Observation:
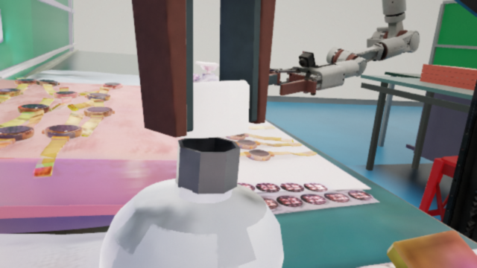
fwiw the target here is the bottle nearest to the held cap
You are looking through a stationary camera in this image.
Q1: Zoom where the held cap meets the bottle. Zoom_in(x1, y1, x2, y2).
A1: zoom_in(150, 80, 260, 190)
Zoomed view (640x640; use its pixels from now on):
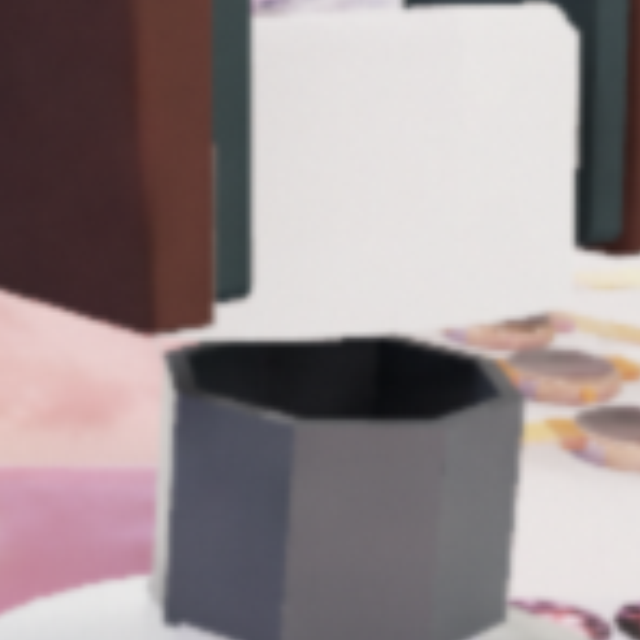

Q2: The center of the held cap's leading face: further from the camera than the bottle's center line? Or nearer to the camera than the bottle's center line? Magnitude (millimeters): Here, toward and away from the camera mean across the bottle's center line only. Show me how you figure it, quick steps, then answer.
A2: Leading end at (357, 311), bottle at (341, 375)
Gap along the axis ≈ 3.5 mm
Pushed straight on, it lands at (353, 363)
Its miss has a component of 13.2 px further from the camera
Scale that way ≈ 4.24 px/mm
Offset = 13.2 / 4.24 = 3.1 mm
So: 3.1 mm further

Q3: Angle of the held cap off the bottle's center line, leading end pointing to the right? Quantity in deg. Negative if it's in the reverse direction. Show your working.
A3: Leading end at (357, 311)
10 mm back along its center line: (346, 155)
If it were straight, that would be at (367, 158)
The difference has a component of 21.2 px to the left
At about 15.75 px/mm, that's 21.2 / 15.75 = 1.3 mm
Its top leans asin(1.3 / 10) = 7° that way, so its leading end points to the right
So: 7

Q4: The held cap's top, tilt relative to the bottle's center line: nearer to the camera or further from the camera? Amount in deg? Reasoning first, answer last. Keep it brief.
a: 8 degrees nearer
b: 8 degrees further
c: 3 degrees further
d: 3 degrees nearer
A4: If it were straight, the held cap would be seen about 76° from end-on
It's seen about 84° from end-on
Its top leans 84 - 76 = 8° further from the camera, so its leading end points nearer to the camera
So: b
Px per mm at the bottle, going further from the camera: 4.3
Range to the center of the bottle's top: 13.9 cm
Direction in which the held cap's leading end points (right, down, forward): [0.06, 0.99, 0.11]
